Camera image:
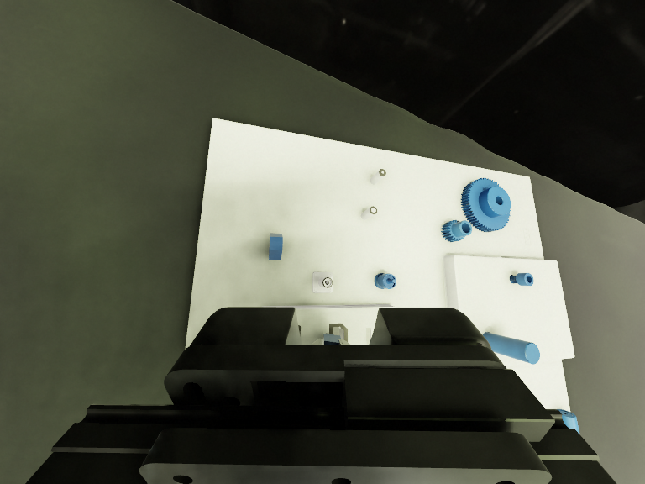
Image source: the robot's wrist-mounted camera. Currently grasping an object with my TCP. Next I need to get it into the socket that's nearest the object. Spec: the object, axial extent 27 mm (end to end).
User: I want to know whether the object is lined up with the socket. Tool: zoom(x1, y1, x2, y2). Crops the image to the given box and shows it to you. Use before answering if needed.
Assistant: zoom(270, 280, 370, 380)
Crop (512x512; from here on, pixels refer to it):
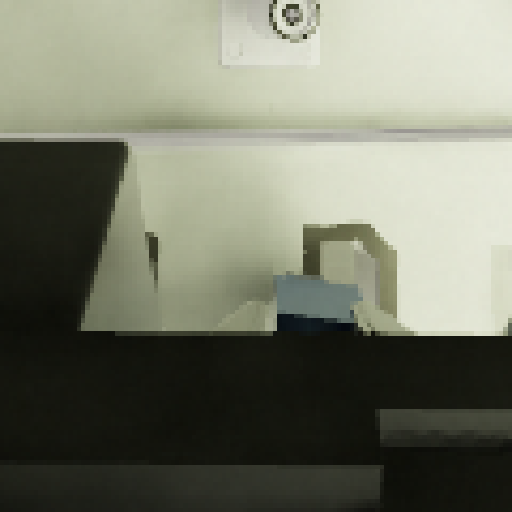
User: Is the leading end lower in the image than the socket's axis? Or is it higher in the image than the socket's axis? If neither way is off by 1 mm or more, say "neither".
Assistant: Lower
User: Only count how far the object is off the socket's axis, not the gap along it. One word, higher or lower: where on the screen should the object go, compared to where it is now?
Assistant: higher
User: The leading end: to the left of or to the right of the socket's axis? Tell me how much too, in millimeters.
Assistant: 8.9 mm left
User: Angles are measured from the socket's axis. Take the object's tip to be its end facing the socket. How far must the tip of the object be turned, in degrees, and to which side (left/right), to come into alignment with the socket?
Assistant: 15 degrees, left
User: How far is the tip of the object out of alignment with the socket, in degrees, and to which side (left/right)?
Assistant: 15 degrees, right
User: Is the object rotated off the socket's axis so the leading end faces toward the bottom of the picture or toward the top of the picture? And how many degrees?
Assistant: 2° up
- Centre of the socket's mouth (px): (350, 302)
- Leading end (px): (305, 332)
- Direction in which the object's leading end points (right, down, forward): [0.00, 0.13, 0.99]
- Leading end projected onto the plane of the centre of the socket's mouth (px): (296, 323)
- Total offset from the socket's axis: 9.2 mm
